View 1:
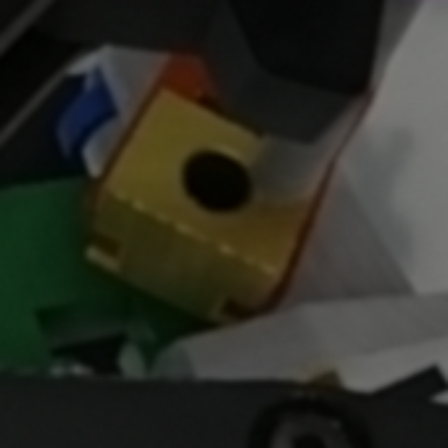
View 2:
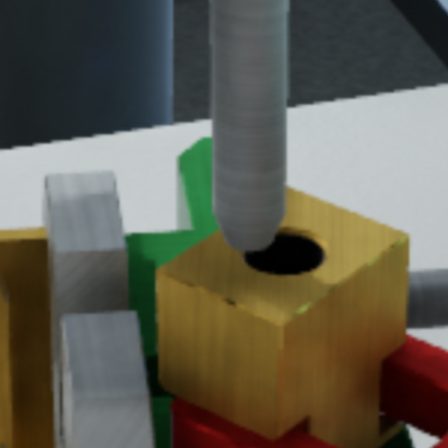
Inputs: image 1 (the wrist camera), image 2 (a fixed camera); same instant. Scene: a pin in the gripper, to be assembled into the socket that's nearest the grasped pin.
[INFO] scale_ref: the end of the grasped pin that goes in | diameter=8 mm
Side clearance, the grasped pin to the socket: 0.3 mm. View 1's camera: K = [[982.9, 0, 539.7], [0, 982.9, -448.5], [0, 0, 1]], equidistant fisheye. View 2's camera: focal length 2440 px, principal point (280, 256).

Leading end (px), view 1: (276, 186)
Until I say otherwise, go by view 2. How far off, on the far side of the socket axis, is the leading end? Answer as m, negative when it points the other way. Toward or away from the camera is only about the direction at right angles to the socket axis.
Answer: -0.0056
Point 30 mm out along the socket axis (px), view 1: (272, 60)
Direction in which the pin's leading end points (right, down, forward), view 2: [-0.01, 0.86, 0.52]
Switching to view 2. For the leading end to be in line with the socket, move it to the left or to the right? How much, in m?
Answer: 0.0039 m right
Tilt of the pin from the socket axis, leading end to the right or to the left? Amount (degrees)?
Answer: 1 deg right
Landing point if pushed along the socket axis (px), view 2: (248, 277)
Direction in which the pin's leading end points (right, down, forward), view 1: [-0.40, 0.84, 0.36]
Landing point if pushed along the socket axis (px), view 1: (267, 201)
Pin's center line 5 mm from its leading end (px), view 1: (285, 169)
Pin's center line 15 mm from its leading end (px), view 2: (249, 120)
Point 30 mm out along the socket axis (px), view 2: (289, 11)
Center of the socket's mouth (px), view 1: (217, 179)
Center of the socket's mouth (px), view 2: (283, 251)
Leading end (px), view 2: (249, 241)
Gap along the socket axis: 0.0048 m
